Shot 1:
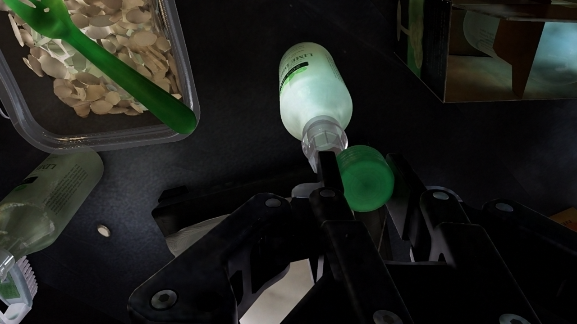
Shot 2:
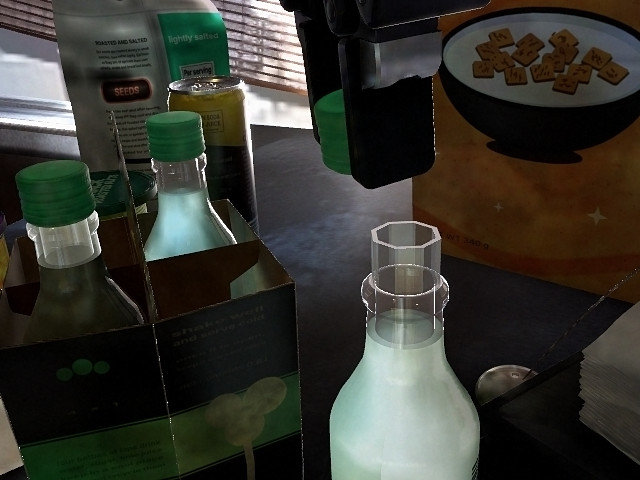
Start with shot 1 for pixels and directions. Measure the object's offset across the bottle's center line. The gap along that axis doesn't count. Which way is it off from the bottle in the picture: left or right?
Right
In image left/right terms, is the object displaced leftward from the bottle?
No
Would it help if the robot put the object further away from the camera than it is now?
Yes
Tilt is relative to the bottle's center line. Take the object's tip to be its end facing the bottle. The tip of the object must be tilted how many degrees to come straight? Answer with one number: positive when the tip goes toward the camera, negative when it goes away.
+10°
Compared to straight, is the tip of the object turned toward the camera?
No
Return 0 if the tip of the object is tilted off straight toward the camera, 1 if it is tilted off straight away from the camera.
1
